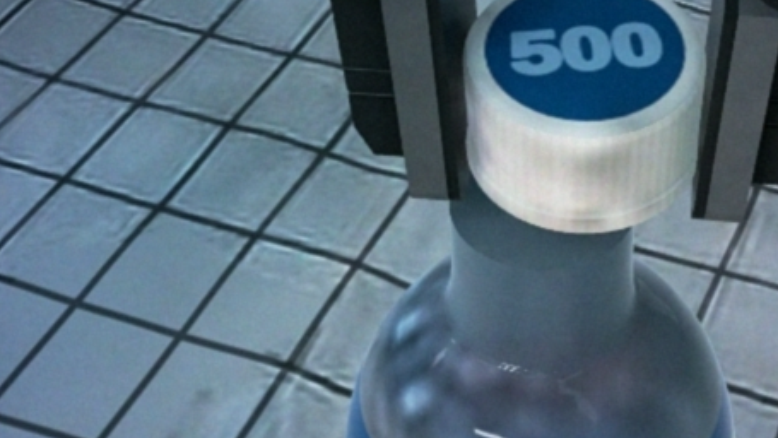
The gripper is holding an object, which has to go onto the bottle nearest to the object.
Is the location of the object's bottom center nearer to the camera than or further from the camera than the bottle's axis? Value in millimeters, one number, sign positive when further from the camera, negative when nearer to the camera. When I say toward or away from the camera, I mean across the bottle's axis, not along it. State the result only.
5
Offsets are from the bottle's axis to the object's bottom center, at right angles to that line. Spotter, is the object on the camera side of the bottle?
No
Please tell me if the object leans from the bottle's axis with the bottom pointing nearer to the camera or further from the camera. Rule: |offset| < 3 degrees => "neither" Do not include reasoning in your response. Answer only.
Further
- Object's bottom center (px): x=583, y=144
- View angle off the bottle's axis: 47 degrees
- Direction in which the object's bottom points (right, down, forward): [-0.03, 0.57, 0.82]
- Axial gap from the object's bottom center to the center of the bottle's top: 6 mm
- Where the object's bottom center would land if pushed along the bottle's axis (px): x=582, y=179
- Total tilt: 7 degrees
